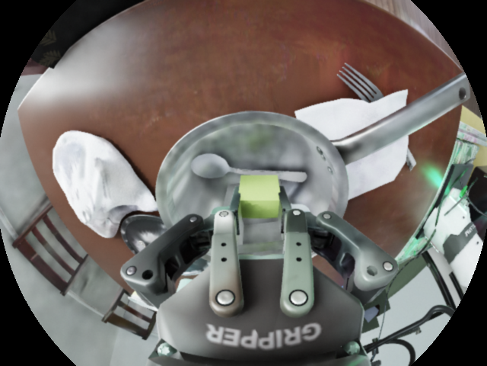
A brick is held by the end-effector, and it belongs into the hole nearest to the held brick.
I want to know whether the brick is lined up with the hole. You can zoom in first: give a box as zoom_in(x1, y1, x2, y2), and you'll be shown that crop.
zoom_in(210, 170, 310, 270)
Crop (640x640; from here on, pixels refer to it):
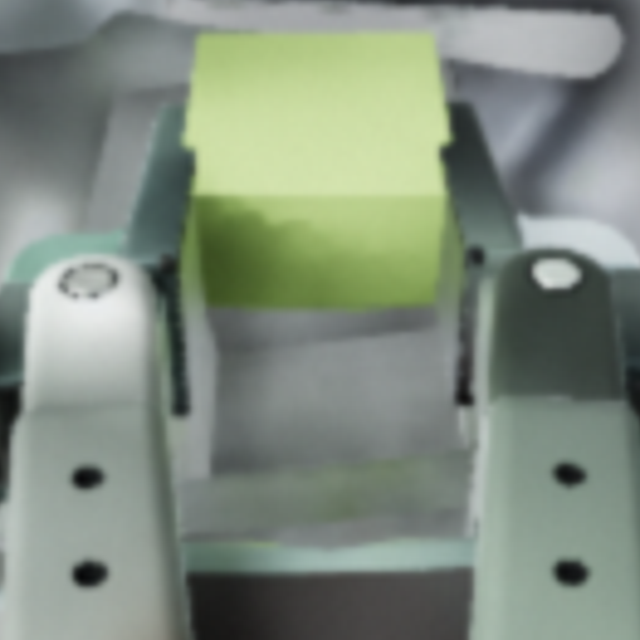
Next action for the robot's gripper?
Swing the brick's back end 8° left and 6° away from the camera, pivoting on its leading end. Shift the brick 2.7 mm left and 18.2 mm toward the camera. Then slide it straight in.
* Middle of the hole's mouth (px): [320, 361]
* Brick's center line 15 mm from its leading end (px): [317, 158]
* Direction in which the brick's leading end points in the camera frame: [0.05, 0.80, 0.60]
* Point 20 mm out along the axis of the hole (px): [295, 245]
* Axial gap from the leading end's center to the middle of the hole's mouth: 4.6 mm
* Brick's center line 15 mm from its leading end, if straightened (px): [299, 153]
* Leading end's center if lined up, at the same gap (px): [314, 336]
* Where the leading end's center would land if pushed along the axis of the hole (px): [321, 265]
